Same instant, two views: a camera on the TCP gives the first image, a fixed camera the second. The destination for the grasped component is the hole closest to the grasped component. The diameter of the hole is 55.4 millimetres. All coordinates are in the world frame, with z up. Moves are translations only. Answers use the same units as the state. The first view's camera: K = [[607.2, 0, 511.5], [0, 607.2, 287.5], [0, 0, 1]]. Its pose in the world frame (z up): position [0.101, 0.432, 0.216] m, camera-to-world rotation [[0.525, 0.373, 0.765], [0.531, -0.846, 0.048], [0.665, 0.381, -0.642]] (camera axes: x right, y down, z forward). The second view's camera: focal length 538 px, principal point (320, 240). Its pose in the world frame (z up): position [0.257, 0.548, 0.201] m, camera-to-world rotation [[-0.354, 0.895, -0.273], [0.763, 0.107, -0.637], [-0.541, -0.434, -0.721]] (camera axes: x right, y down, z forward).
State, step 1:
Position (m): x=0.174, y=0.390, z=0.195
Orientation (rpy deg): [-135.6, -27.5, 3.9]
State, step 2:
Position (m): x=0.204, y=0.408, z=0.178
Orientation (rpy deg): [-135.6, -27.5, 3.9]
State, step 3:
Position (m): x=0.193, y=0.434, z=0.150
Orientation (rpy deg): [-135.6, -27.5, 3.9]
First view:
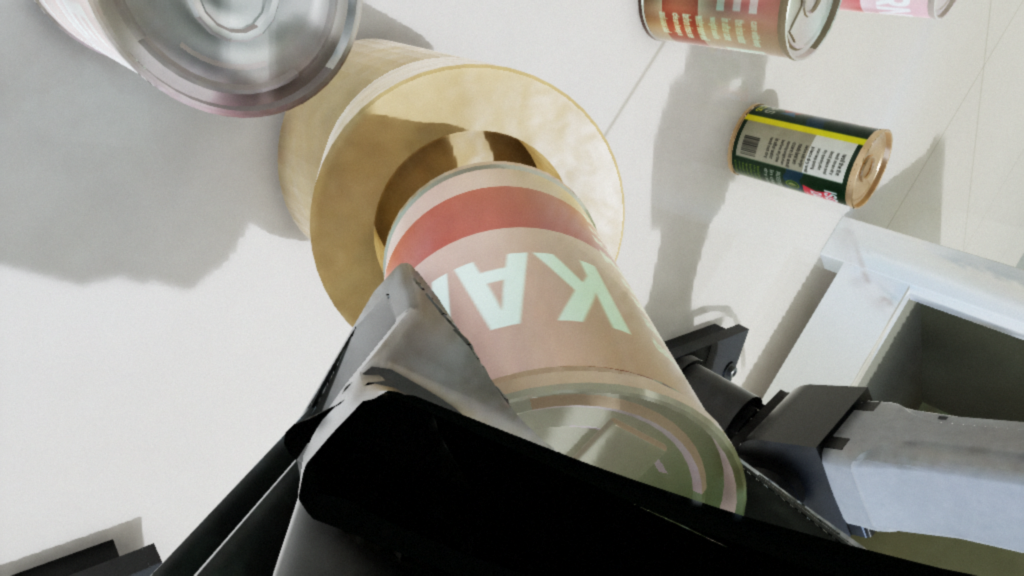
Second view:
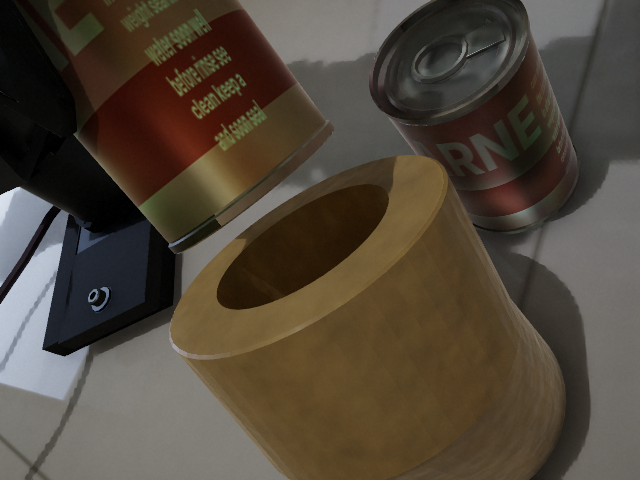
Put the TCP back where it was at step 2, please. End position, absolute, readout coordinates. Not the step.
x=0.204, y=0.408, z=0.178
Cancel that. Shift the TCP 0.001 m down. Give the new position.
x=0.193, y=0.434, z=0.149
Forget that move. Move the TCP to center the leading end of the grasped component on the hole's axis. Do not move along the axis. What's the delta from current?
x=-0.002, y=0.001, z=-0.001
